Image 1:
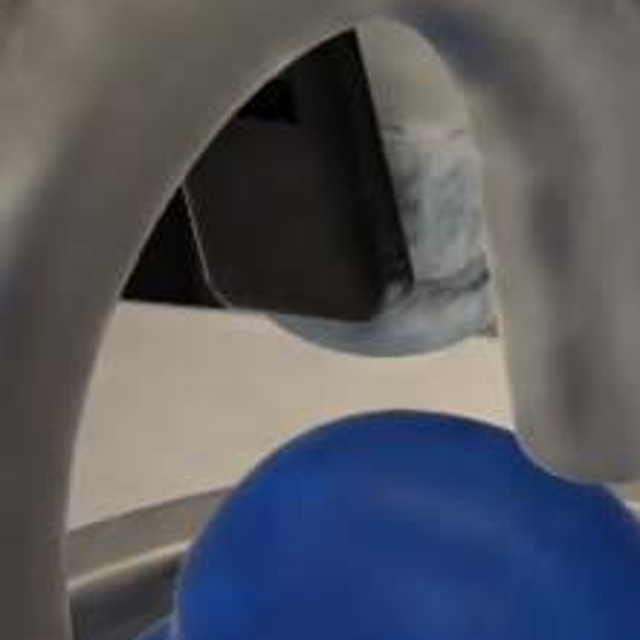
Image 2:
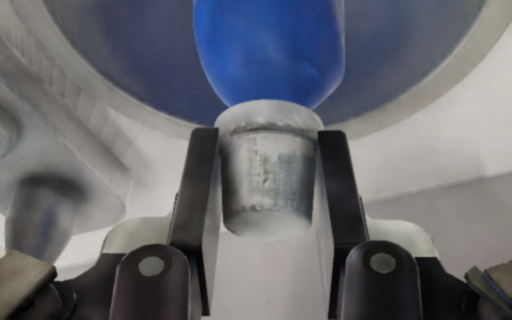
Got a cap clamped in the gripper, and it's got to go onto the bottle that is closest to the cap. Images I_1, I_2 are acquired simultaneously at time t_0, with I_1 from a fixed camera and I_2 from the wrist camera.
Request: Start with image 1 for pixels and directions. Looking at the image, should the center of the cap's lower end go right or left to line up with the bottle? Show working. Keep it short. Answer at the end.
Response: Leading end at (372, 277), bottle at (401, 442)
Gap along the axis ≈ 17.3 mm
Pushed straight on, it lands at (385, 430)
Its miss has a component of 15.2 px left
Scale that way ≈ 10.32 px/mm
Offset = 15.2 / 10.32 = 1.5 mm
Answer: Right

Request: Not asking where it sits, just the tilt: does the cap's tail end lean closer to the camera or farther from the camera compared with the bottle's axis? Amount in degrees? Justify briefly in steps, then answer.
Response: If it were straight, the cap would be seen about 60° from end-on
It's seen about 52° from end-on
Its tail end leans 60 - 52 = 8° closer to the camera, so its leading end points farther from the camera
Answer: 8° closer

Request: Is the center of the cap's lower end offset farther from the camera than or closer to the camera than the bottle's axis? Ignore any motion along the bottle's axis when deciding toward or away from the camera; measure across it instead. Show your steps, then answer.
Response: Image 1: leading end at (372, 277), bottle at (401, 442)
Image 2: leading end at (268, 128), bottle at (267, 86)
Let g be the gap along the axis, d the offset away from image 1's camera, and s the offset to the right in image 1
s ≈ -1.5 mm
In image 1 it looks 16.1 mm out along the axis: 0.85 g + 0.52 d = 16.1
In image 2 it looks 9.8 mm out along the axis: 0.68 g - 0.51 d + 0.52 s = 9.8
Solving: g = 17.4 mm, d = 2.5 mm
Answer: Farther

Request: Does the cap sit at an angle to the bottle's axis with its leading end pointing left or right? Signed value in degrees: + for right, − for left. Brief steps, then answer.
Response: Leading end at (372, 277)
20 mm back along its center line: (392, 111)
If it were straight, that would be at (356, 96)
The difference has a component of 34.3 px right
At about 10.61 px/mm, that's 34.3 / 10.61 = 3.2 mm
Its tail end leans asin(3.2 / 20) = 9° that way, so its leading end points left
Answer: -9
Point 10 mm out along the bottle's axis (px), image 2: (266, 114)
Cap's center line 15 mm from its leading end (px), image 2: (267, 187)
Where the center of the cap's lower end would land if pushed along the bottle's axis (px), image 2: (270, 78)
